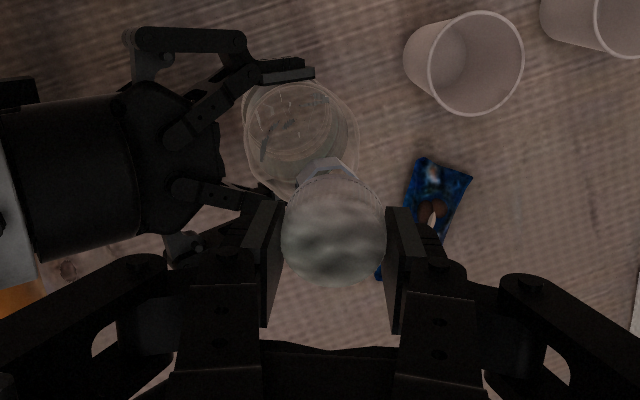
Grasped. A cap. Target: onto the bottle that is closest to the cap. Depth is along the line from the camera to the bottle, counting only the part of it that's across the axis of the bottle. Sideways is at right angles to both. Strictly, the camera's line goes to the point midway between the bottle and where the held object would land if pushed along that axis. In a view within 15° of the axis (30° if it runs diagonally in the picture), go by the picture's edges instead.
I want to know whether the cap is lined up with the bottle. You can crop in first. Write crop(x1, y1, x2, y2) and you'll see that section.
crop(220, 90, 430, 300)
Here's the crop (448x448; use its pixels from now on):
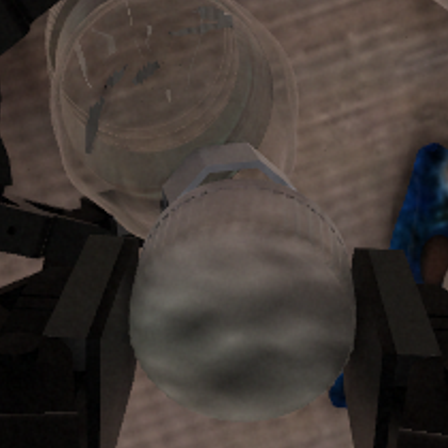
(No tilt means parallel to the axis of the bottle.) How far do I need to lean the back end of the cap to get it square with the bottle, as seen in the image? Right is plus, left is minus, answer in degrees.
13.1°
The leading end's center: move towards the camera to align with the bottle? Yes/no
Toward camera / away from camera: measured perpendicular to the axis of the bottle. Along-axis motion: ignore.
no
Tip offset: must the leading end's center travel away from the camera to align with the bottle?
yes
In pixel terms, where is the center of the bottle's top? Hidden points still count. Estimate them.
[236, 225]
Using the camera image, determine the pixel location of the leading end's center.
[244, 274]
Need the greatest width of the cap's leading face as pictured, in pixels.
209 px
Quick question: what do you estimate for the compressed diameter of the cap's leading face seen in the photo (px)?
185 px
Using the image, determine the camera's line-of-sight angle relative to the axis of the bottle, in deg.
21.2 deg
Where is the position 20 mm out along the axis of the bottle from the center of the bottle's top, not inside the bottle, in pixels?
[256, 262]
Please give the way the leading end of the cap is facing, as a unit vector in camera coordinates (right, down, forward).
[0.05, -0.43, 0.90]
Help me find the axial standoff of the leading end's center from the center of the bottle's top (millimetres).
40.8 mm
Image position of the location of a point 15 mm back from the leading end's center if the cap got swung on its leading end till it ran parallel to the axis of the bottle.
[263, 313]
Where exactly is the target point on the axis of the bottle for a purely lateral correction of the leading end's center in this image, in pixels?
[282, 310]
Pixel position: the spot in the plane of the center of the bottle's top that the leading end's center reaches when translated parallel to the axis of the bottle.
[204, 194]
